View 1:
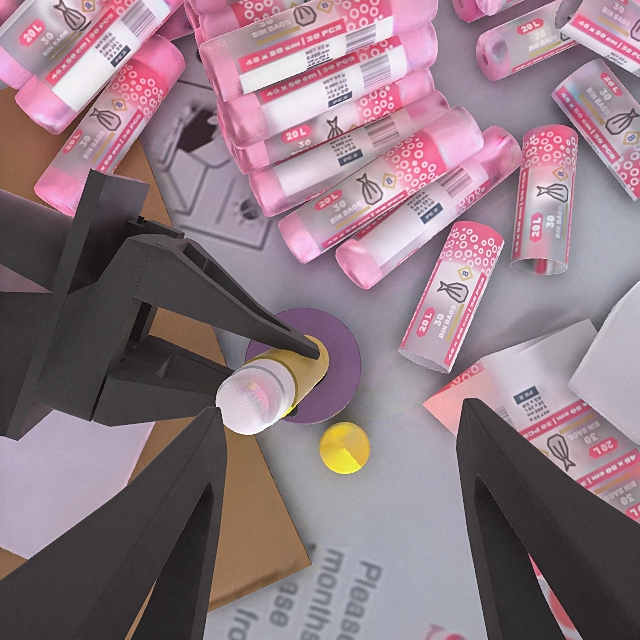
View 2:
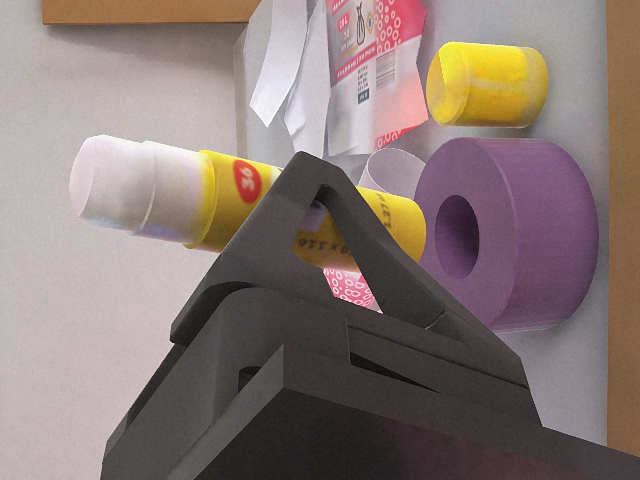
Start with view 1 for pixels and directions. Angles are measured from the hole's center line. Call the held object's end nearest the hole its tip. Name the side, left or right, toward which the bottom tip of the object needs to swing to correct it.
left
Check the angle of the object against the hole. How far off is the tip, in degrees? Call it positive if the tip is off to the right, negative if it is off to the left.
+9°
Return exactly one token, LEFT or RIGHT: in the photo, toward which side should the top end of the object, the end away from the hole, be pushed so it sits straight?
RIGHT
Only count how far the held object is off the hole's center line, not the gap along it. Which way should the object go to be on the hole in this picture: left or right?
left
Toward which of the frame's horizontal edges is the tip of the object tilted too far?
Toward the top edge
